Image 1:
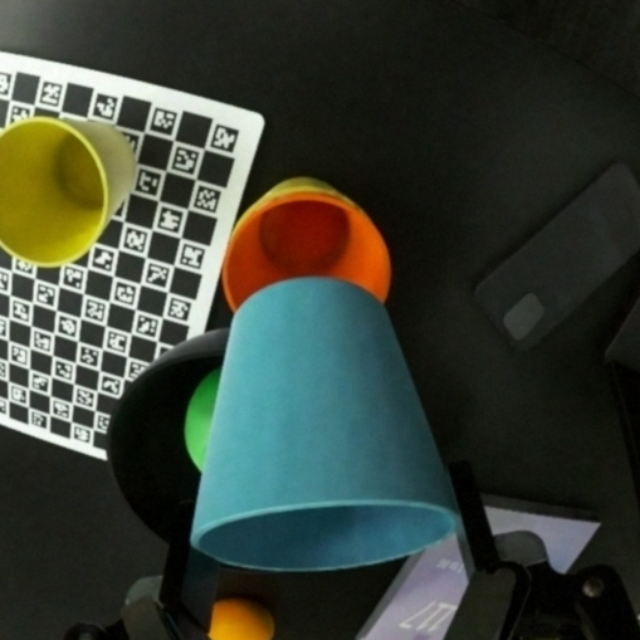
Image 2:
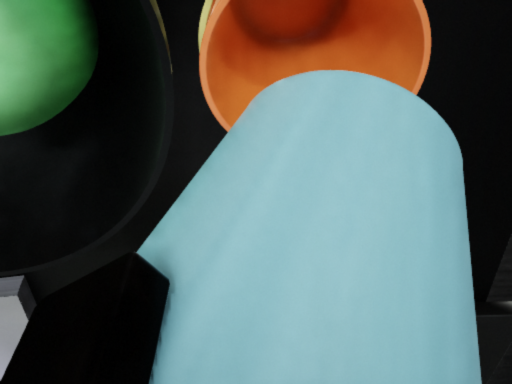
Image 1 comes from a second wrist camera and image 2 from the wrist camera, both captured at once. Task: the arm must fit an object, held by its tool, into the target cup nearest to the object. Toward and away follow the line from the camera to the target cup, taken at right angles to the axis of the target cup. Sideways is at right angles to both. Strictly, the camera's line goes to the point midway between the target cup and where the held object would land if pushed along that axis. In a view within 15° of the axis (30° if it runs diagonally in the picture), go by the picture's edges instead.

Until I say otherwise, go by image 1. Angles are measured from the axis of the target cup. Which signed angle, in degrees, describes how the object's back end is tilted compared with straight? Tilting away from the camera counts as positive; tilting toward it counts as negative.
+24°
